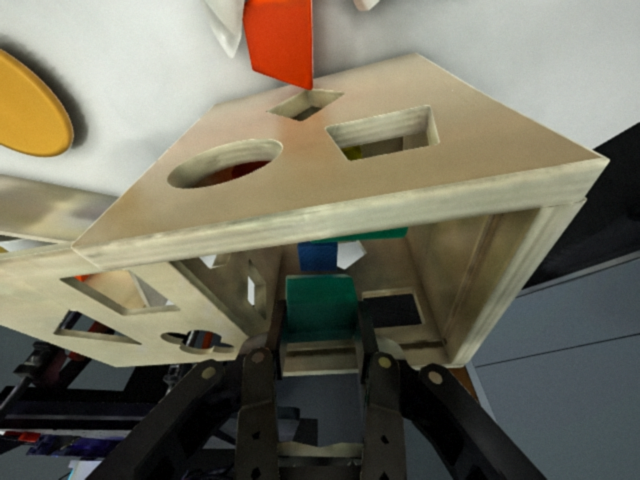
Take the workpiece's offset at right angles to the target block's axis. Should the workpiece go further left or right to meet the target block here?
right
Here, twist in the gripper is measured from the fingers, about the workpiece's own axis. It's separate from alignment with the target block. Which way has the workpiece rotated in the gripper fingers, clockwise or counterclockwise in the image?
Clockwise
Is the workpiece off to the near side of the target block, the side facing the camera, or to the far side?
near
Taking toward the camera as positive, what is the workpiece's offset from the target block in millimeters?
3 mm
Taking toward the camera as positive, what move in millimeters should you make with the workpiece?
-3 mm
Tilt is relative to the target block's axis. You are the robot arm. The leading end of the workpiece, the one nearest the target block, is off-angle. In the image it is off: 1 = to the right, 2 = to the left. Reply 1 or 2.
2
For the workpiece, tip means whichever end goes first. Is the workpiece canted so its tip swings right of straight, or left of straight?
Left
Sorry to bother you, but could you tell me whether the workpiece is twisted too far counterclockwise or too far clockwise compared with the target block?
Clockwise
